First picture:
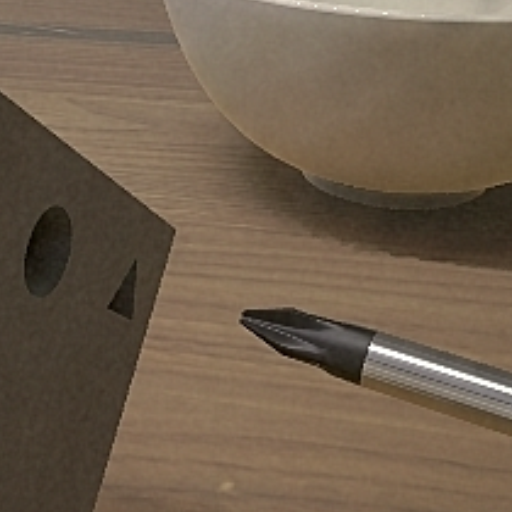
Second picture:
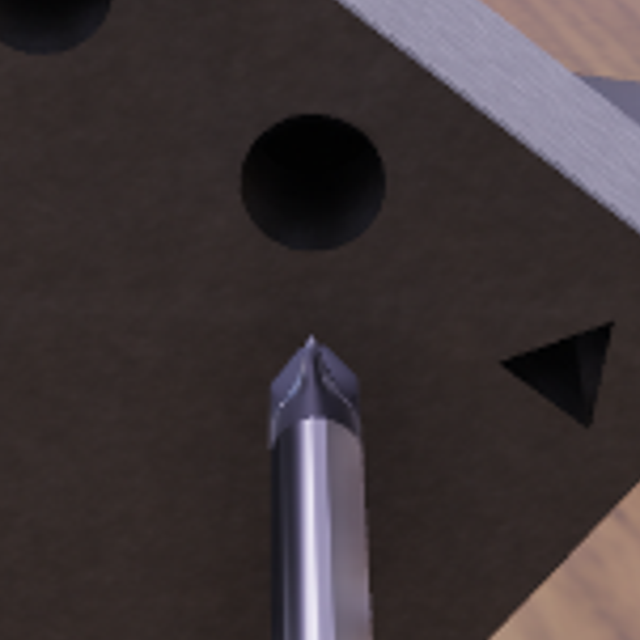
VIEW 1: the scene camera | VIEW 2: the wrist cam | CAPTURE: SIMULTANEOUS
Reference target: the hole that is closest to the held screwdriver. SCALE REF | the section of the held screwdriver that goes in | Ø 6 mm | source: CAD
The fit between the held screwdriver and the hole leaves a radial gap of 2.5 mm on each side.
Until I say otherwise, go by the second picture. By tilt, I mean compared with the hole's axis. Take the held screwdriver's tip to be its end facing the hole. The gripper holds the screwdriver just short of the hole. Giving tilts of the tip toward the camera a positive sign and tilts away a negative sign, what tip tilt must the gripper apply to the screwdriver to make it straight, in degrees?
-5°

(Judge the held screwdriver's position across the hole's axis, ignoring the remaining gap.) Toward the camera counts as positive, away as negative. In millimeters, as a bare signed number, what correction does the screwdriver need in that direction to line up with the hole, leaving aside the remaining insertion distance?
2
